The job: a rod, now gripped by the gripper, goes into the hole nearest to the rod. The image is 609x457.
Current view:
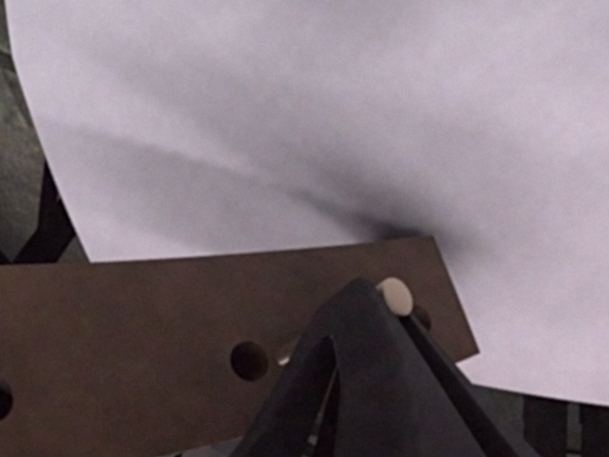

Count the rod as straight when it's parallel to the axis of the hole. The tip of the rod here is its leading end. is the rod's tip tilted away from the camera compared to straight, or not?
no
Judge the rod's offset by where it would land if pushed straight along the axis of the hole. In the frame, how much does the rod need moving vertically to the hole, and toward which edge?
3 mm, toward the top edge
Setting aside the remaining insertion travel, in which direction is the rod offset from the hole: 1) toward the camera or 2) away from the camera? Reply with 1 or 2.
2
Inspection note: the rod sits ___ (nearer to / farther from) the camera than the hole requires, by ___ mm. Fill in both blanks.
Farther from, 3 mm
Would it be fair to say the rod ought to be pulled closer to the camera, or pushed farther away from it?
pulled
